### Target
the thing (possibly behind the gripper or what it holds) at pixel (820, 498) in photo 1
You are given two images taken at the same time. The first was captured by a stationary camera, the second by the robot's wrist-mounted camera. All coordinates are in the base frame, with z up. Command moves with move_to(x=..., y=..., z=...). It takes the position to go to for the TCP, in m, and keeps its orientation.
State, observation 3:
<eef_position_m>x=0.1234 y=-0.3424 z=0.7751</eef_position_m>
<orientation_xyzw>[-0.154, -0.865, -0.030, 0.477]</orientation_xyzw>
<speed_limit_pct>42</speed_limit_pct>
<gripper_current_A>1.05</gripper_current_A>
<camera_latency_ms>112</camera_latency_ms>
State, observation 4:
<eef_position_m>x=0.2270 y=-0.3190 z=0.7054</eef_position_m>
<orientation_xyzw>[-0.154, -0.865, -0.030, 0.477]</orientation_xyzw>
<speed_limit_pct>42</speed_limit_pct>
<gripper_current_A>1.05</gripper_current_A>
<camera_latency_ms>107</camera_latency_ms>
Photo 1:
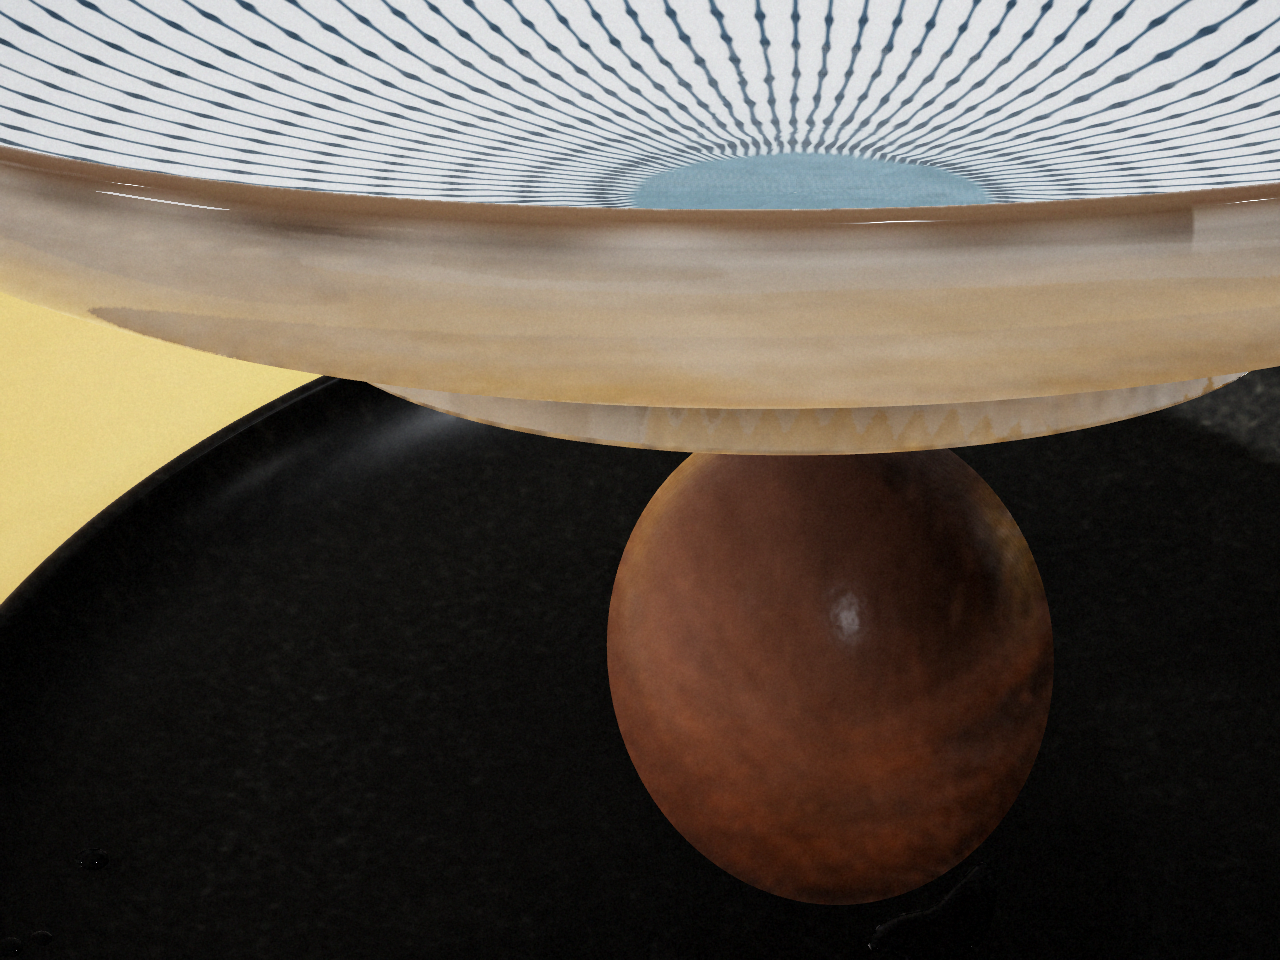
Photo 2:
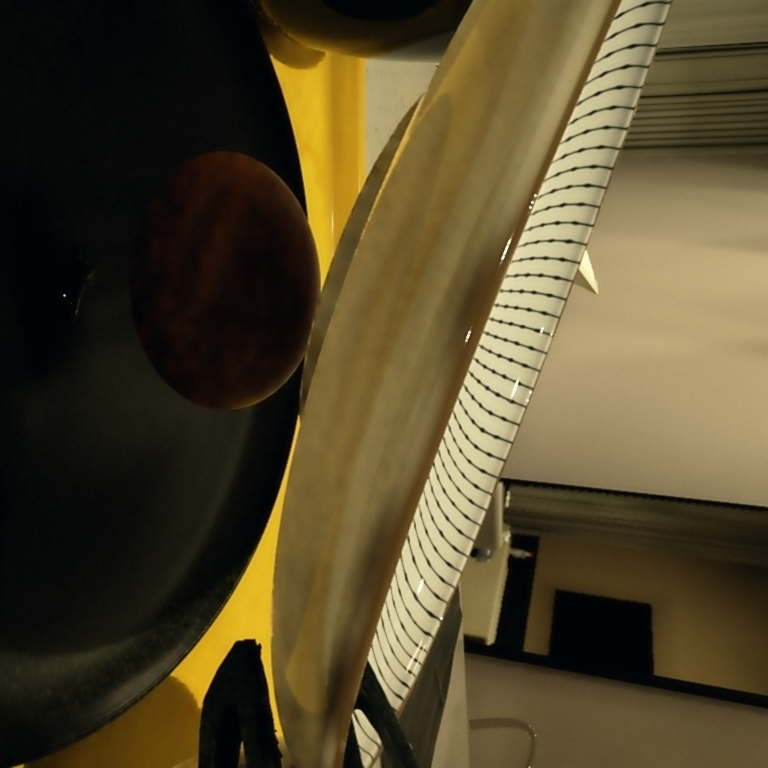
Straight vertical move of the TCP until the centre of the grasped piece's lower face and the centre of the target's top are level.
move_to(x=0.2270, y=-0.3190, z=0.6848)
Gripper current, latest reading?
1.05 A
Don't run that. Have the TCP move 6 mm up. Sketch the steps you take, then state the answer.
Now at x=0.2270 y=-0.3190 z=0.7054
Move by x=0.0000 y=0.0000 z=0.0060
x: 0.2270 + 0.0000 = 0.2270
y: -0.3190 + 0.0000 = -0.3190
z: 0.7054 + 0.0060 = 0.7114
Final answer: move_to(x=0.2270, y=-0.3190, z=0.7114)
